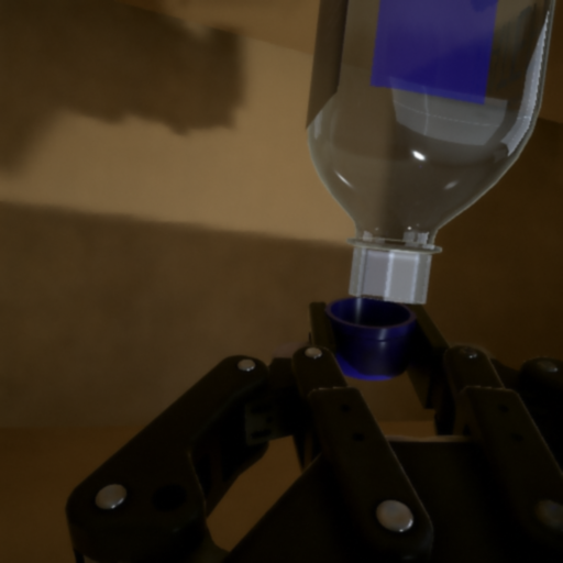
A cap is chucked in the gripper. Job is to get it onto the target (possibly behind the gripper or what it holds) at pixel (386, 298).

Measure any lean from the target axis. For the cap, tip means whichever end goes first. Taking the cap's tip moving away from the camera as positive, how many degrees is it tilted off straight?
-15°

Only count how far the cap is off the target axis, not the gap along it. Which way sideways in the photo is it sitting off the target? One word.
left

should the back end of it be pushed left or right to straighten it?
left

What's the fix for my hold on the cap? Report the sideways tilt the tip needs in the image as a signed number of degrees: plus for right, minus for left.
2°
